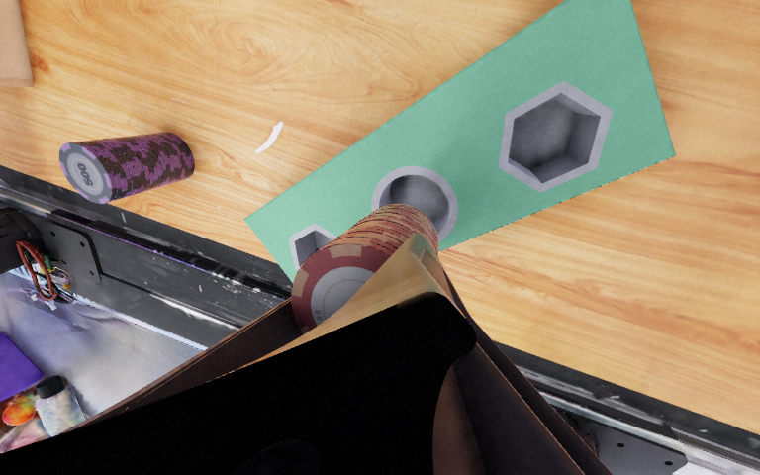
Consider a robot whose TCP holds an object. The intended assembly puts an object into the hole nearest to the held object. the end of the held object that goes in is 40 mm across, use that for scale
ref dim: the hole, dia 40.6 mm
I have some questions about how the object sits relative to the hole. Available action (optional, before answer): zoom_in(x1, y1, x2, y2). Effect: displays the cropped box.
zoom_in(360, 150, 520, 310)
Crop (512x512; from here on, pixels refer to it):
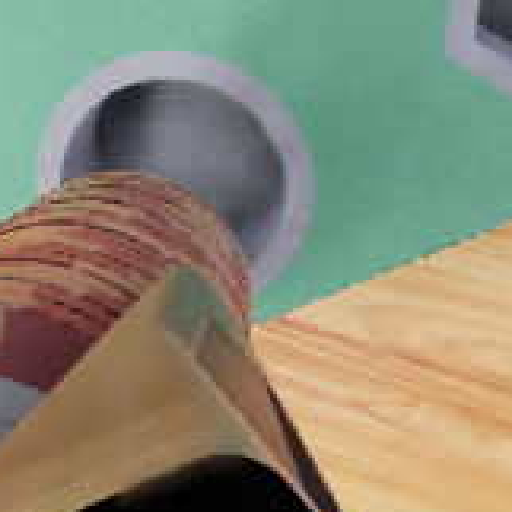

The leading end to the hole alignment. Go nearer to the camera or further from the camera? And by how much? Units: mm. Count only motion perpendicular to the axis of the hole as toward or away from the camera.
6.8 mm nearer

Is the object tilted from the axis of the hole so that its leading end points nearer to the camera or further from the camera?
further

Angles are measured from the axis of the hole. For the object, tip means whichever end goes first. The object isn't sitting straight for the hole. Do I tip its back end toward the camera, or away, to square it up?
Away

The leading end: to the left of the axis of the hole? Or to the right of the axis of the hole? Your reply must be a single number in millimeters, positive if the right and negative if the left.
-0.1

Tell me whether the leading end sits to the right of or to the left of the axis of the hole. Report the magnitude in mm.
0.1 mm left
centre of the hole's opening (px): [169, 191]
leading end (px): [122, 298]
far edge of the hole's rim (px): [130, 283]
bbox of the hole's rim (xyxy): [60, 78, 286, 292]
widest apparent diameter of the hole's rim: 227 px
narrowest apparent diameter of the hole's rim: 211 px
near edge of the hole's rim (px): [214, 86]
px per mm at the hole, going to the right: 5.6
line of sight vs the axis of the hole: 22°
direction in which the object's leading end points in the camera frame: [0.24, -0.27, 0.93]
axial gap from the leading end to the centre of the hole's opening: 30.9 mm
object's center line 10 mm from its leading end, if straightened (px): [109, 329]
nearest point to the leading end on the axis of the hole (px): [139, 262]
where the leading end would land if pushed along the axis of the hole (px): [155, 222]
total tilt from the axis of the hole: 10°
